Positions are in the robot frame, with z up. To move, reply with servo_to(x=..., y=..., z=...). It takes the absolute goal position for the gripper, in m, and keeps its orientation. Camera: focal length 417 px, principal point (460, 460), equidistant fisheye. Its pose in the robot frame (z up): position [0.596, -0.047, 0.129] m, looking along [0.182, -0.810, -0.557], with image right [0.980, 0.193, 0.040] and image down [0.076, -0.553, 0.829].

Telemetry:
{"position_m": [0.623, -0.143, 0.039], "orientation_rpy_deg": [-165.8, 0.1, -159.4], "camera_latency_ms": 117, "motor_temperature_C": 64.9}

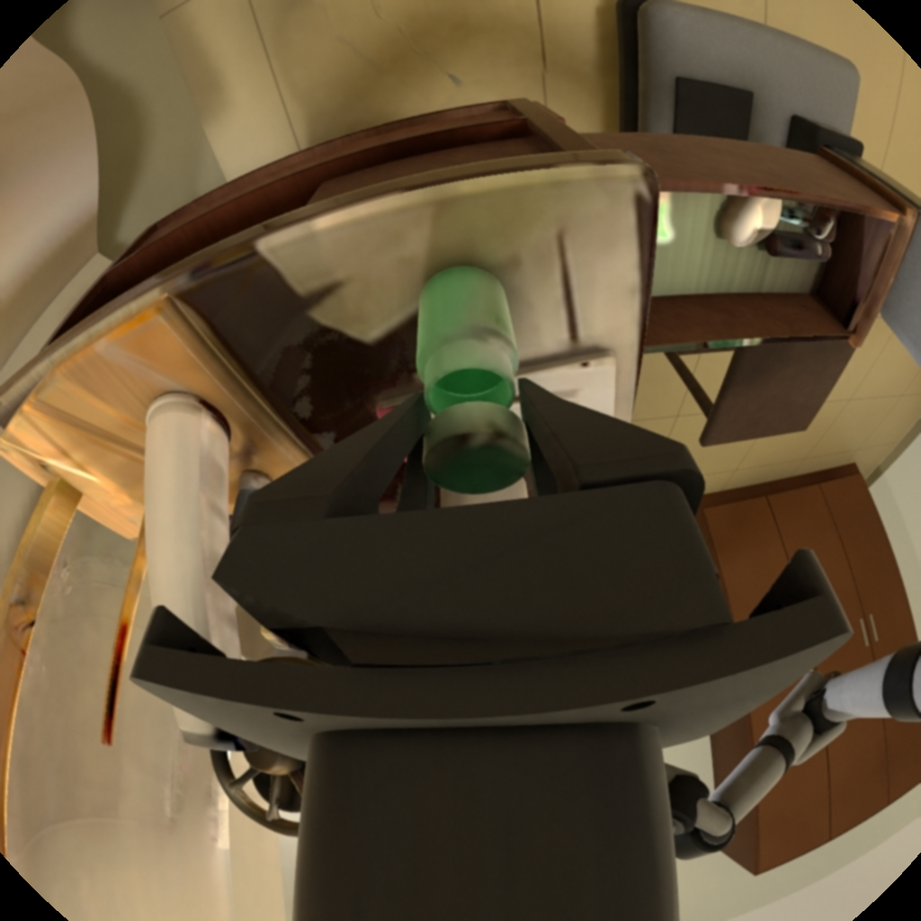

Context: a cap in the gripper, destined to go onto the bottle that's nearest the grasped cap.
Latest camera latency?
117 ms
